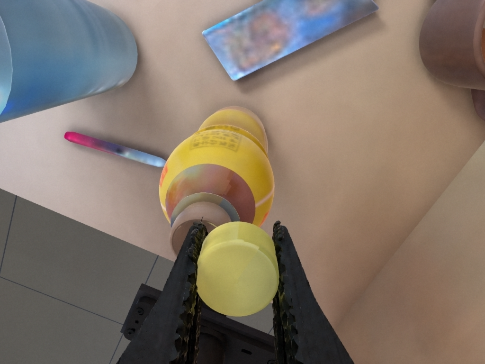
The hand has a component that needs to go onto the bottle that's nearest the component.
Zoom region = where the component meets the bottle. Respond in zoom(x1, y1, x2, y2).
zoom(150, 144, 370, 364)
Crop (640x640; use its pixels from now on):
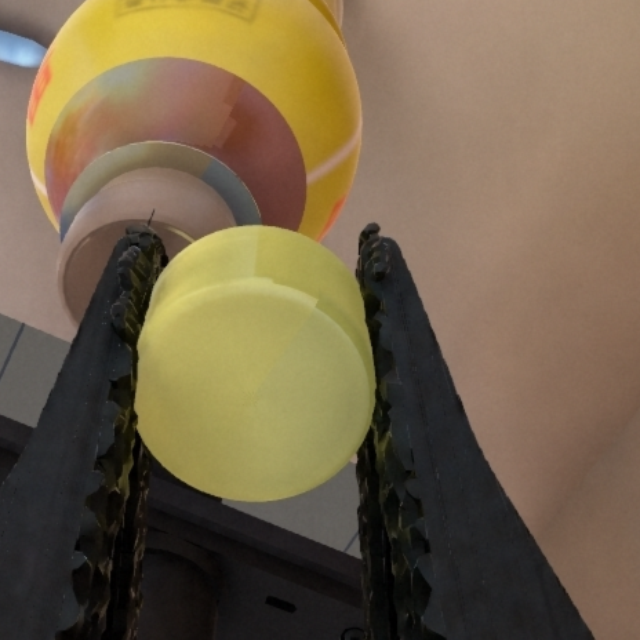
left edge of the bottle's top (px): x=56, y=273
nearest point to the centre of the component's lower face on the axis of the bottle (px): x=133, y=320
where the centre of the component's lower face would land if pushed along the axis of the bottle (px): x=260, y=300
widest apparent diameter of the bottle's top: 175 px
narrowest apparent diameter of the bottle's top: 148 px
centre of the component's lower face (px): x=257, y=329
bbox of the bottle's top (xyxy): [56, 214, 229, 363]
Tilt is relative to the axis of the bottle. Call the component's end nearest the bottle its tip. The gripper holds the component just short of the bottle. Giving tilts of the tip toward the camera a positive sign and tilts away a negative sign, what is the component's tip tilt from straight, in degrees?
-6.9°
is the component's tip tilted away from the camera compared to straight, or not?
yes
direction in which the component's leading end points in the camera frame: [0.03, -0.24, 0.97]
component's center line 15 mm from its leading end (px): x=251, y=390
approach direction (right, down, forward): [0.05, -0.36, 0.93]
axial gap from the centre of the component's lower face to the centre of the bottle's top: 7 mm
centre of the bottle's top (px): x=143, y=291
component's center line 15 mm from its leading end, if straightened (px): x=249, y=403
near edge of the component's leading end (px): x=281, y=226
